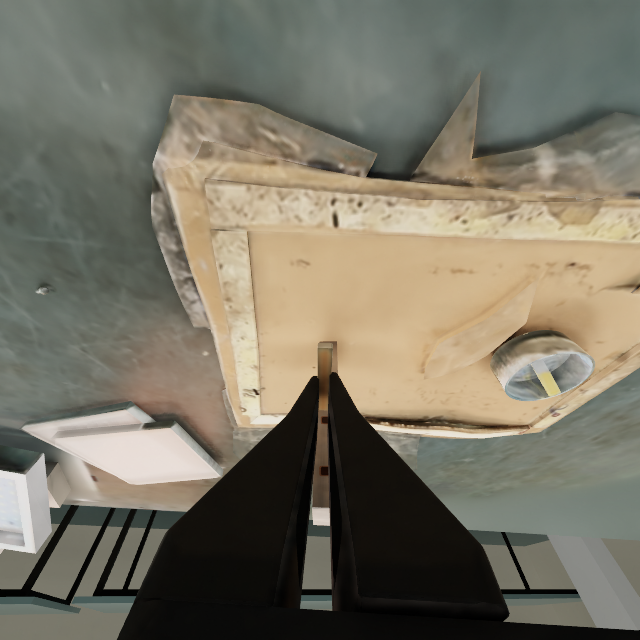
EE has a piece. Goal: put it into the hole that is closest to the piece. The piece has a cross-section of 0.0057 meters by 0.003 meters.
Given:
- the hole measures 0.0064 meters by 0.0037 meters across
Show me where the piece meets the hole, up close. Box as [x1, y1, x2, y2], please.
[270, 350, 390, 470]
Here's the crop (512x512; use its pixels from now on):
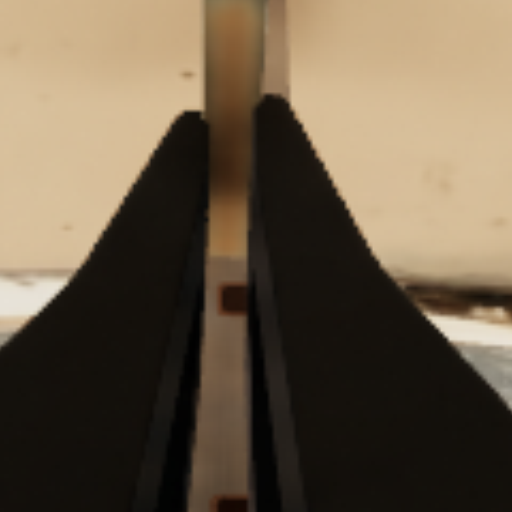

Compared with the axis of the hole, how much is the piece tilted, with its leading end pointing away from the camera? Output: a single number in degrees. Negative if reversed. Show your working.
If it were straight, the piece would be seen about 31° from end-on
It's seen about 30° from end-on
Its rear end leans 31 - 30 = 1° closer to the camera, so its leading end points farther from the camera
Answer: 1

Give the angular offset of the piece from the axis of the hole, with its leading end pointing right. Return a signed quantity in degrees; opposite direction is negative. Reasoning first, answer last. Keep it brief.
Leading end at [227, 247]
30 mm back along its center line: [232, 79]
If it were straight, that would be at [229, 74]
The difference has a component of 3.6 px right
At about 10.59 px/mm, that's 3.6 / 10.59 = 0.3 mm
Its rear end leans asin(0.3 / 30) = 1° that way, so its leading end points left
Answer: -1

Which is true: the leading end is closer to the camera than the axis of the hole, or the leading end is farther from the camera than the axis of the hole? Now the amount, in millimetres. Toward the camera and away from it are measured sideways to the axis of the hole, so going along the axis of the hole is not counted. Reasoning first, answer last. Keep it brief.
Leading end at [227, 247], hole at [247, 299]
Gap along the axis ≈ 19.6 mm
Pushed straight in, it lands at [226, 334]
Its miss has a component of 35.4 px closer to the camera
Scale that way ≈ 7.6 px/mm
Offset = 35.4 / 7.6 = 4.7 mm
Answer: Closer, 4.7 mm

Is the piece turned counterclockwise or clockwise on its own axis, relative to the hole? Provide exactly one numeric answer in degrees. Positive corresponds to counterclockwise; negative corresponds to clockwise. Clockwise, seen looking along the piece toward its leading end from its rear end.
0

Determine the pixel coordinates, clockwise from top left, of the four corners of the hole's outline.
[222, 285], [272, 286], [272, 314], [221, 312]

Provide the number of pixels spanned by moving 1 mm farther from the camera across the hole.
7.4

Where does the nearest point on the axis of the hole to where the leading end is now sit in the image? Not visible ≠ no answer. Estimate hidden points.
[250, 211]
